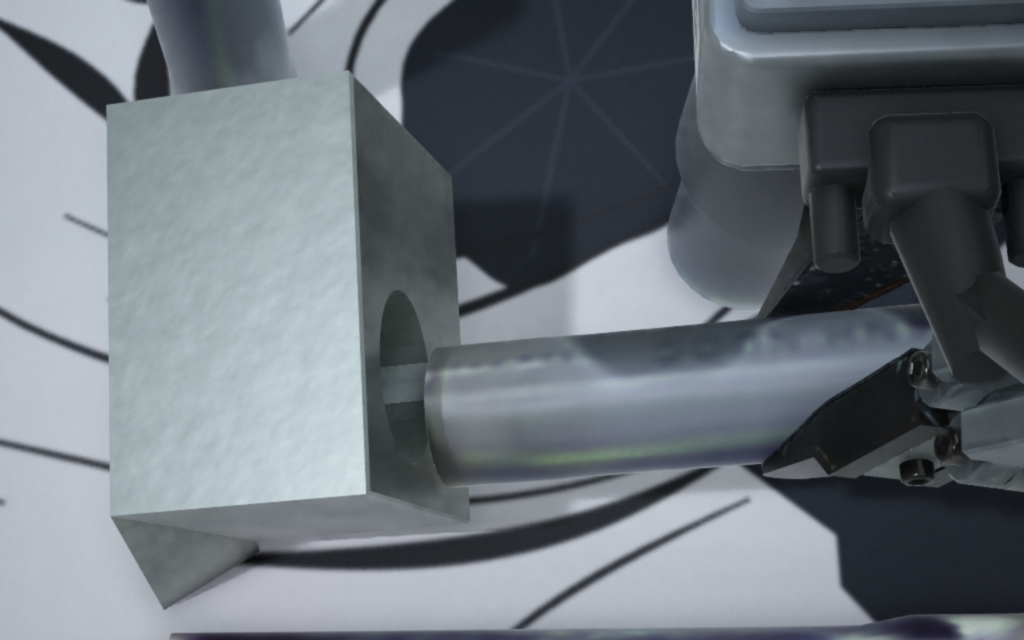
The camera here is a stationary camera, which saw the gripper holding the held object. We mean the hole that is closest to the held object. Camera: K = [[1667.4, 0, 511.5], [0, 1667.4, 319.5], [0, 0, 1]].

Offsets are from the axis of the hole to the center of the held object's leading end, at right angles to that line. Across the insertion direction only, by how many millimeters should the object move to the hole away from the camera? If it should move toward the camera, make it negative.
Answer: -17.4 mm

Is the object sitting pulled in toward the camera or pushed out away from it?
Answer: Pushed out away from the camera, 17.4 mm.

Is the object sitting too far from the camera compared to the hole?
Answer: Yes

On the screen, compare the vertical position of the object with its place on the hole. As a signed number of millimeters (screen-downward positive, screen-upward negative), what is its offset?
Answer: +7.9 mm

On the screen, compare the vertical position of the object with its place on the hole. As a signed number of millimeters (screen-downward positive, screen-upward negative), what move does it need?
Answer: -7.9 mm
